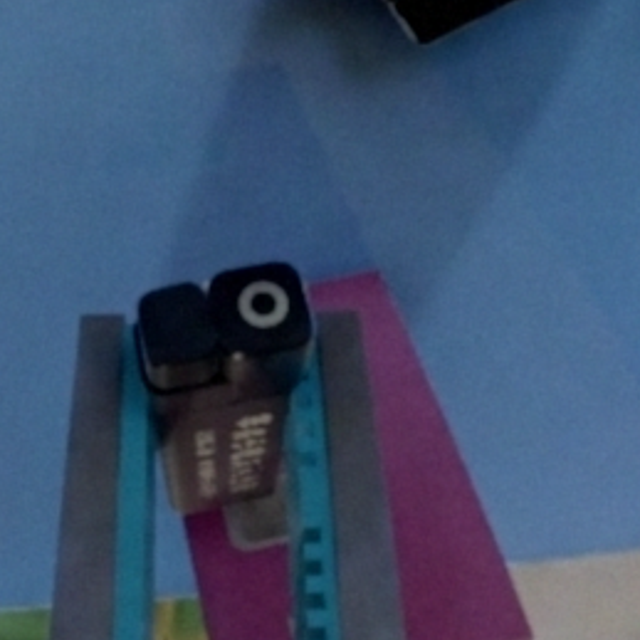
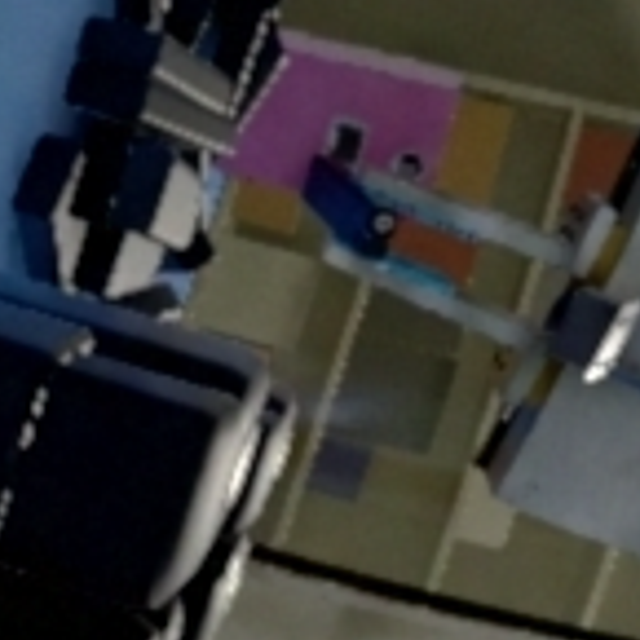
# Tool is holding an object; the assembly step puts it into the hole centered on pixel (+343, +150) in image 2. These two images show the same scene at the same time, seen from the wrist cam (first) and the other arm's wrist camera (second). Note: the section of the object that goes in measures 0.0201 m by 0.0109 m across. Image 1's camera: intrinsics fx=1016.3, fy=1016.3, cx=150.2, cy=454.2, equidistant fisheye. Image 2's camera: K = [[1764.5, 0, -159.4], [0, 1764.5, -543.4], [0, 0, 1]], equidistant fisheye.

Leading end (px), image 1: [220, 478]
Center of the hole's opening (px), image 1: [292, 505]
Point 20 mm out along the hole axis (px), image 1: [285, 439]
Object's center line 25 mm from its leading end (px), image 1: [220, 442]
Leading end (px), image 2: [318, 178]
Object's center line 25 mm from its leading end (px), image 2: [336, 195]
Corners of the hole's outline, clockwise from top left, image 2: [335, 121], [365, 128], [351, 180], [321, 172]
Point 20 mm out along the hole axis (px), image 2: [338, 161]
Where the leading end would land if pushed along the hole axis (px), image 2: [319, 175]
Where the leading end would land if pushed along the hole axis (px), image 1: [223, 493]

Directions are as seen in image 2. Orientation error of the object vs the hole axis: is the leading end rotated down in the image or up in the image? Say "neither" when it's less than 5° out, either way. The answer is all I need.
neither

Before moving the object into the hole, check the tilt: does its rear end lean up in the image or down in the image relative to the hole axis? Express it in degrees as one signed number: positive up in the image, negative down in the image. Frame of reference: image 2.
-3

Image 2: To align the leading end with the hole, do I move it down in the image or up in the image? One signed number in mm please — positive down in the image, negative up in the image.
-10.0

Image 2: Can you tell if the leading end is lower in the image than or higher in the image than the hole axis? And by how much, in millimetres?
10.0 mm lower

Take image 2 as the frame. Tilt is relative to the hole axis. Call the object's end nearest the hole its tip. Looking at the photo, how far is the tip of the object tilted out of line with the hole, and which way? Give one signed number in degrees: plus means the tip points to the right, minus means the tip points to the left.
-22°

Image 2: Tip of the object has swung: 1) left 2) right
1

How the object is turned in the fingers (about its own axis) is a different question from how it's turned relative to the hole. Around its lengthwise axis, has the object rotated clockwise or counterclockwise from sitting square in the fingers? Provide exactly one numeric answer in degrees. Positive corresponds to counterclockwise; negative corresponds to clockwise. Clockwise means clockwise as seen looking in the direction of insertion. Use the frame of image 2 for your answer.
+10
